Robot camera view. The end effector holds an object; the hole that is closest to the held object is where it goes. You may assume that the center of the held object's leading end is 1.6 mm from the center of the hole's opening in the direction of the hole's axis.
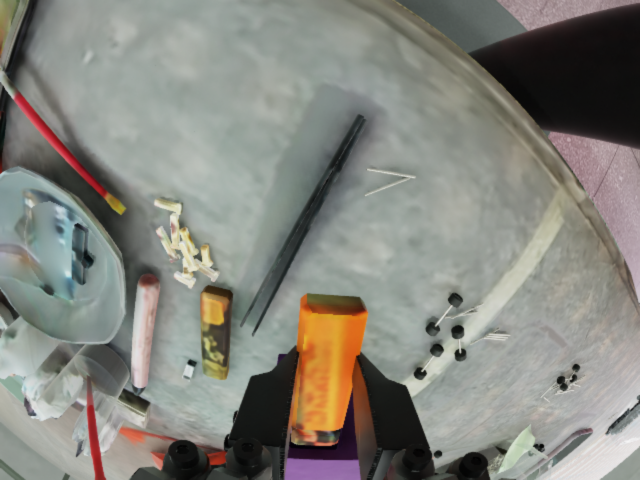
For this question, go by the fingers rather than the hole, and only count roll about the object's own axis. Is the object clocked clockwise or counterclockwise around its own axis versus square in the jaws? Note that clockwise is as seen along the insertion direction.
Counterclockwise
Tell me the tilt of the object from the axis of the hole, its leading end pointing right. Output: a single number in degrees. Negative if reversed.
-2.1
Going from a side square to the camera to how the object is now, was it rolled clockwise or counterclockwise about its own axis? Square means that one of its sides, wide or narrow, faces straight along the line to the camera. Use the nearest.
Counterclockwise
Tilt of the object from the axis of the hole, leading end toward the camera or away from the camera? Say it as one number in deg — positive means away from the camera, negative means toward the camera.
-6.8
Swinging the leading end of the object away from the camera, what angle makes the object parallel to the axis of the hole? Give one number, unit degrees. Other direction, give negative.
6.8
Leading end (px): [313, 439]
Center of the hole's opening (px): [314, 437]
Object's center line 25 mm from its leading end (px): [318, 409]
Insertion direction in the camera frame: [-0.06, 0.92, 0.39]
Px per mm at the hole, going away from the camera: 1.6
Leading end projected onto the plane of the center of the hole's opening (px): [313, 440]
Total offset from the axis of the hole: 0.24 cm
